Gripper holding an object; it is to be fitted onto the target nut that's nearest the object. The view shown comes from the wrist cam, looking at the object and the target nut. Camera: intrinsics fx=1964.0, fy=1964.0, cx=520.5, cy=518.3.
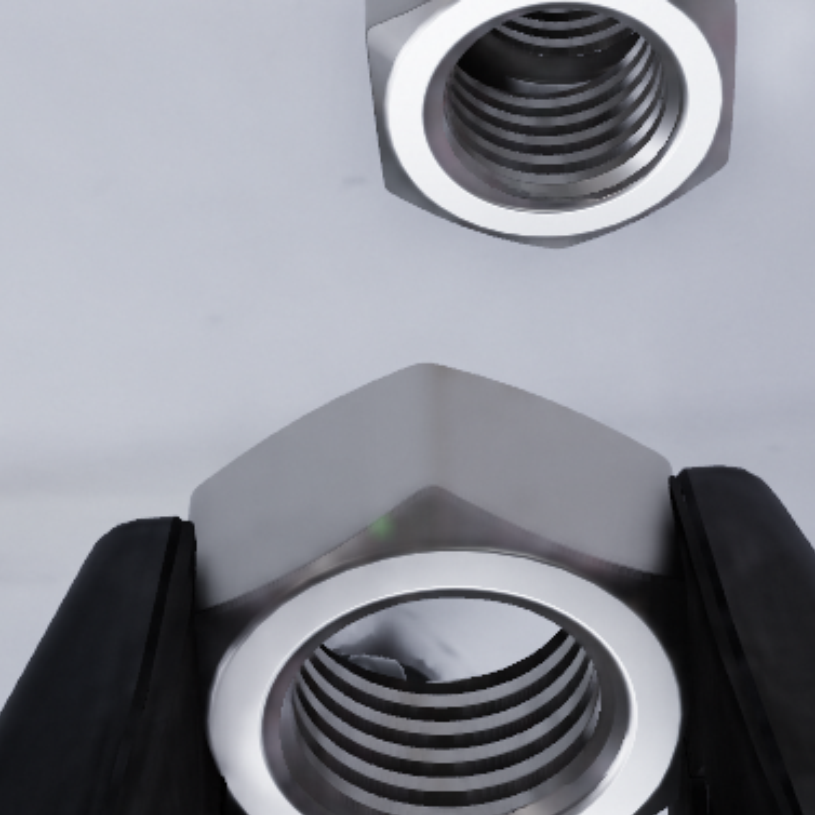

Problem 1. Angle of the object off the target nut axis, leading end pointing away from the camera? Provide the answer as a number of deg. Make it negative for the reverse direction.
12

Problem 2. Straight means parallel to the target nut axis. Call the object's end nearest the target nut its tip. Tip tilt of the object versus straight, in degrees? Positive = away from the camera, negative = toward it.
+12°

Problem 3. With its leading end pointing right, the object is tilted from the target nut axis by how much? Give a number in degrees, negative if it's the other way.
-1

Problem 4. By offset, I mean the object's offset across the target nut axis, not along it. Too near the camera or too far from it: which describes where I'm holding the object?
Too near the camera.

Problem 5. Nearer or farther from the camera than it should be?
nearer

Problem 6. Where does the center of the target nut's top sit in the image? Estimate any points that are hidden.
[553, 113]

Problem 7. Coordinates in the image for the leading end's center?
[437, 563]

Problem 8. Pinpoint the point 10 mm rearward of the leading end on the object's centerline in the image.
[446, 699]

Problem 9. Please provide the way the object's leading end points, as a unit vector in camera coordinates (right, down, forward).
[-0.07, -0.62, 0.78]

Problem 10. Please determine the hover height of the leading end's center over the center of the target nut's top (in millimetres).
38.6 mm

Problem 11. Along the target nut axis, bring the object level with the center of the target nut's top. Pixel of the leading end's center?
[417, 82]
